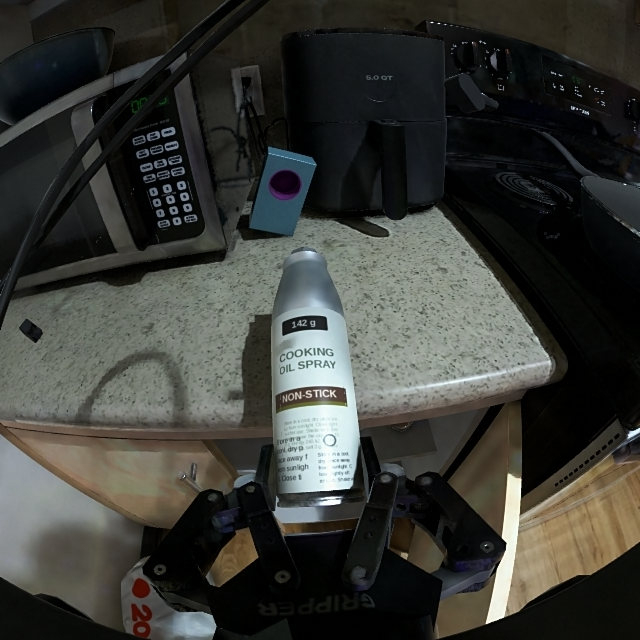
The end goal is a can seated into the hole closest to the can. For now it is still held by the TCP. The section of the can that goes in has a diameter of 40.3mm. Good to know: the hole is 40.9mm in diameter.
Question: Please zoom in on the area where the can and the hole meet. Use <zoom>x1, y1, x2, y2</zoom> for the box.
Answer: <zoom>110, 10, 490, 390</zoom>
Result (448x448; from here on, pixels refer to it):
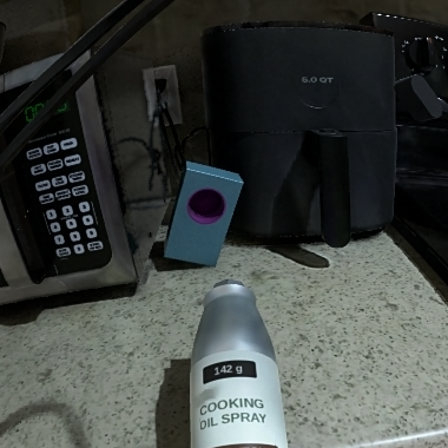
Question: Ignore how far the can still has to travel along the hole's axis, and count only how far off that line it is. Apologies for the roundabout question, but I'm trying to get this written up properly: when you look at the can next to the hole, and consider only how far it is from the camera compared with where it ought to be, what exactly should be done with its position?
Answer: Move it farther from the camera
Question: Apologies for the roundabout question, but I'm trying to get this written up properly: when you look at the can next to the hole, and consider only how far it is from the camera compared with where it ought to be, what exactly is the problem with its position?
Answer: It's too close to the camera
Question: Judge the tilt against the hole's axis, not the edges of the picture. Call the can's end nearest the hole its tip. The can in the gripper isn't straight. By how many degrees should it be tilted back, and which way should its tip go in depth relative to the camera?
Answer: 15°, tip away from the camera
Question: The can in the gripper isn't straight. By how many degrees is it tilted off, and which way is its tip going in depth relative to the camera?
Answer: 15°, tip toward the camera
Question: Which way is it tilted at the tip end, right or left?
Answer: right
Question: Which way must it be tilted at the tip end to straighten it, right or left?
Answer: left
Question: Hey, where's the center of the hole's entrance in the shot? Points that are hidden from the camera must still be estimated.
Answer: [206, 206]
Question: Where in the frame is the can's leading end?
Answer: [228, 291]
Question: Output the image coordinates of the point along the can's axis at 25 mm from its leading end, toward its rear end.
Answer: [230, 319]
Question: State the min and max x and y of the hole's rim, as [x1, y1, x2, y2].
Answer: [188, 189, 224, 222]
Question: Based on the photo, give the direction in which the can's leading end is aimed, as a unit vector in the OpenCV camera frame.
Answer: [-0.08, -0.85, 0.52]
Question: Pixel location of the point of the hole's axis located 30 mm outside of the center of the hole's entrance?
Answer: [208, 215]
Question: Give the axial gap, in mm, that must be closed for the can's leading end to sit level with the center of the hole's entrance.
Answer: Can't tell exactly from this far: about 159 to 204 mm. A closer look would settle it.
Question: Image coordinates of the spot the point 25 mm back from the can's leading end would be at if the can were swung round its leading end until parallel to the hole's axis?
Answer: [233, 311]
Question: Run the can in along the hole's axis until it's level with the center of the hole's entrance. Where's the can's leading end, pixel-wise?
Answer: [208, 204]
